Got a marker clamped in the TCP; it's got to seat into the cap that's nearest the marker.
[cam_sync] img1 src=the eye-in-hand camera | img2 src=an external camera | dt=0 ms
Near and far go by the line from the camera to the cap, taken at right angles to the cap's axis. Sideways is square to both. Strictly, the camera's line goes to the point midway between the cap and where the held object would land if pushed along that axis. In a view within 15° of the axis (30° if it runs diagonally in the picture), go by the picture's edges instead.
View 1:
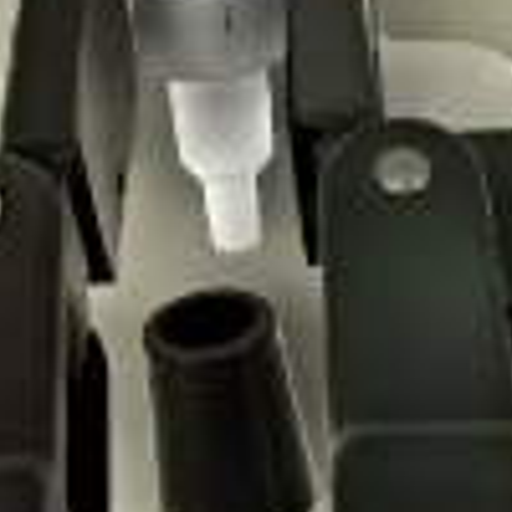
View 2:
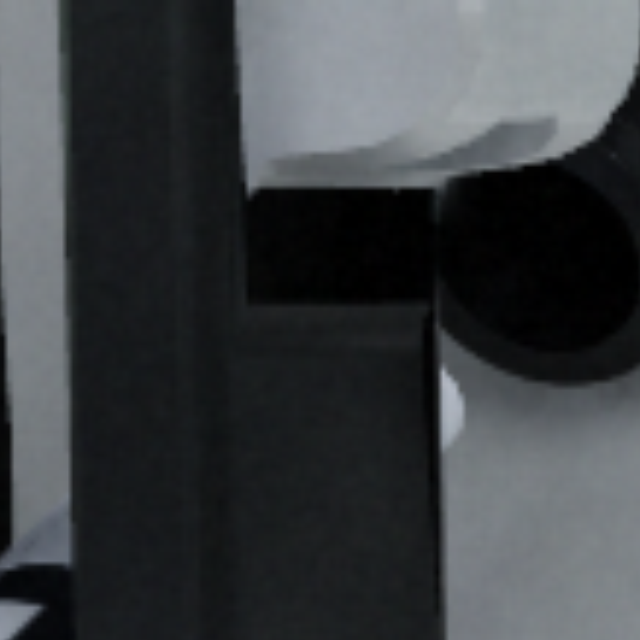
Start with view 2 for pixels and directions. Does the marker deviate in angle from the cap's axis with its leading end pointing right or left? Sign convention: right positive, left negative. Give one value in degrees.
6

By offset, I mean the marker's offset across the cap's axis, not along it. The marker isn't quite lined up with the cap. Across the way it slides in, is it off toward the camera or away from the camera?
away

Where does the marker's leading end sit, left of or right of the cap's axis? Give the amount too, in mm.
0.5 mm left

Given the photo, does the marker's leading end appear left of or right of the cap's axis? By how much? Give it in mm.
0.5 mm left

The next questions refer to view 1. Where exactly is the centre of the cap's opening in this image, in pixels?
(208, 322)

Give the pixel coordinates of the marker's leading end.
(236, 246)

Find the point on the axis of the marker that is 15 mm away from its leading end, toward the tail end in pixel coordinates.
(223, 127)

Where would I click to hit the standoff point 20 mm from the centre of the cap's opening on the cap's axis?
(179, 156)

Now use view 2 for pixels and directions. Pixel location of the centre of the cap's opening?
(535, 254)

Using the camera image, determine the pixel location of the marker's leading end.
(424, 392)

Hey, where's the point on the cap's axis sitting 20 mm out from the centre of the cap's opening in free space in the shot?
(381, 467)

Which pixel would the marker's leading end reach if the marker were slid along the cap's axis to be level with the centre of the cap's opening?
(475, 321)

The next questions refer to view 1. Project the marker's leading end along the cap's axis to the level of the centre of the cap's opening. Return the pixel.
(245, 300)
